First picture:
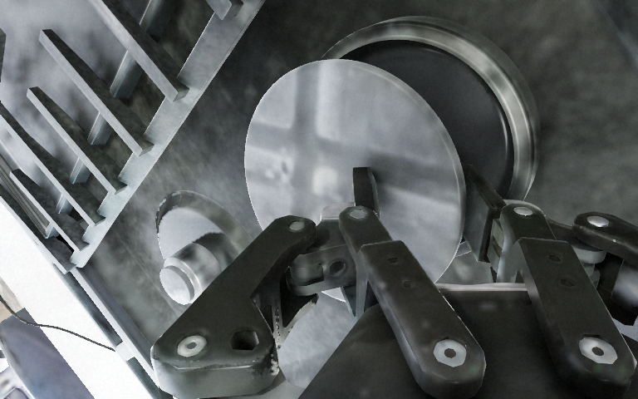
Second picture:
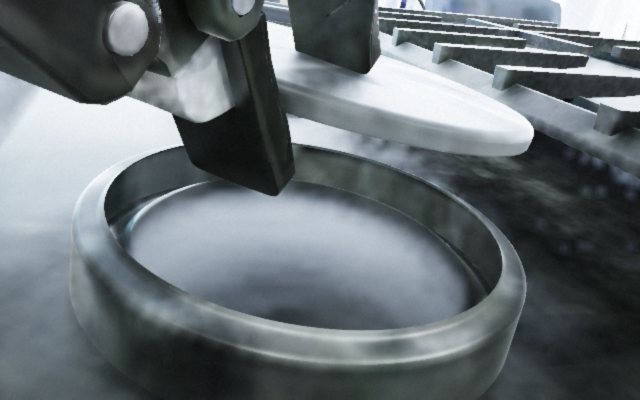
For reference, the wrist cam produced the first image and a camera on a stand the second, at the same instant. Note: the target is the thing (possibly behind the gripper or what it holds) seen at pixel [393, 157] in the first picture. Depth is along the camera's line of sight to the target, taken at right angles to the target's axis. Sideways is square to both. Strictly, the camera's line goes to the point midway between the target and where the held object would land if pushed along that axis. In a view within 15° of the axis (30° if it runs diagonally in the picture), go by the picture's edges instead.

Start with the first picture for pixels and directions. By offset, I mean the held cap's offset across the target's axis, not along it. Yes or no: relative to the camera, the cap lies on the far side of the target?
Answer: Yes

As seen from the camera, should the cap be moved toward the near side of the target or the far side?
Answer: near

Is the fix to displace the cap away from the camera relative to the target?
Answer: No

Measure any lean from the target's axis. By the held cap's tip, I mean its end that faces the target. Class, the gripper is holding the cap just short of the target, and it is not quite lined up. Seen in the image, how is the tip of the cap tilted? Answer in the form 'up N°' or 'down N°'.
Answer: down 6°
